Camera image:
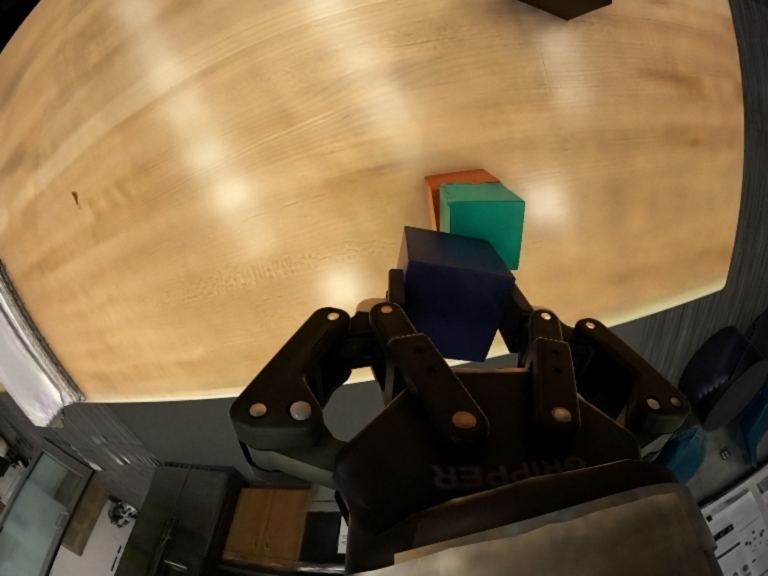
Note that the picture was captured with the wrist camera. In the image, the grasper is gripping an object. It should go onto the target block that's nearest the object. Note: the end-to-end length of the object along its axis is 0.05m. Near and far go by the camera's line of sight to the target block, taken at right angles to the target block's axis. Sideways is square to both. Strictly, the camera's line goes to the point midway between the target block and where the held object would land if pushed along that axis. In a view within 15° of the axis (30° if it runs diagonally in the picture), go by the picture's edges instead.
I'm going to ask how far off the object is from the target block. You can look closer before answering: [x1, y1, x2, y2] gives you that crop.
[310, 80, 630, 400]
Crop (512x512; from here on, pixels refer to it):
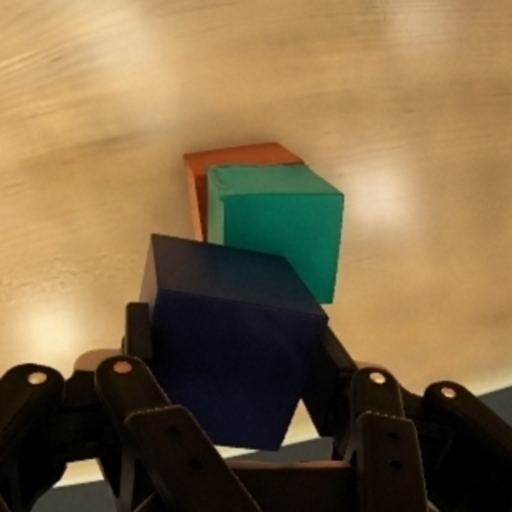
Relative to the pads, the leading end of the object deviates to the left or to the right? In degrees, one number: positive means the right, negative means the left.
0
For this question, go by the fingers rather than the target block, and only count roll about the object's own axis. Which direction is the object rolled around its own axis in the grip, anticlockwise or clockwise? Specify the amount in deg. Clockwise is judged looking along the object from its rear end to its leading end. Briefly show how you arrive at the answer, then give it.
Across its leading end, its midline runs from [139, 296] to [268, 316]
Square in the fingers, that would run from [138, 302] to [269, 310]
So it's rolled about 6° clockwise
=> Clockwise, 6°
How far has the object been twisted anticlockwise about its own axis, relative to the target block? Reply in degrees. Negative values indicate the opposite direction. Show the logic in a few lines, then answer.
Across its leading end, its midline runs from [139, 296] to [268, 316]
Matched to the target block, that would run from [138, 309] to [270, 303]
So it's rolled about 12° clockwise
=> -12
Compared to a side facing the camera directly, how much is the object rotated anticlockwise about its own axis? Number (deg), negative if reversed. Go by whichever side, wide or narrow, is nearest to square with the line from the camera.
-27
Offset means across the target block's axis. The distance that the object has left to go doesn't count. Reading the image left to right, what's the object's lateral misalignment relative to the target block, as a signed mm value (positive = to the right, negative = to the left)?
-33.6 mm
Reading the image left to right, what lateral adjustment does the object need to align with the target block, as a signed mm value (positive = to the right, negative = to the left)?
+33.6 mm
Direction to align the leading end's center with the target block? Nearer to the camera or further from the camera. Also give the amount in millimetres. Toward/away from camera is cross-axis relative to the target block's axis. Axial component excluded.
Nearer, 6.6 mm
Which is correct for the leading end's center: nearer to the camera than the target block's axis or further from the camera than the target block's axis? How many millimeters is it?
Further, 6.6 mm
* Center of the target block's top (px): [281, 252]
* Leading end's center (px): [205, 306]
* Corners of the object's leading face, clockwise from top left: [151, 232], [285, 256], [251, 371], [128, 354]
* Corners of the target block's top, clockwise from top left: [219, 193], [345, 193], [334, 305], [217, 310]
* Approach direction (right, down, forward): [0.02, -0.49, 0.87]
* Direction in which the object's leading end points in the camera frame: [0.02, -0.47, 0.88]
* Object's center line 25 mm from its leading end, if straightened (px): [214, 340]
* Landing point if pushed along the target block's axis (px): [204, 304]
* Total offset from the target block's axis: 34.3 mm
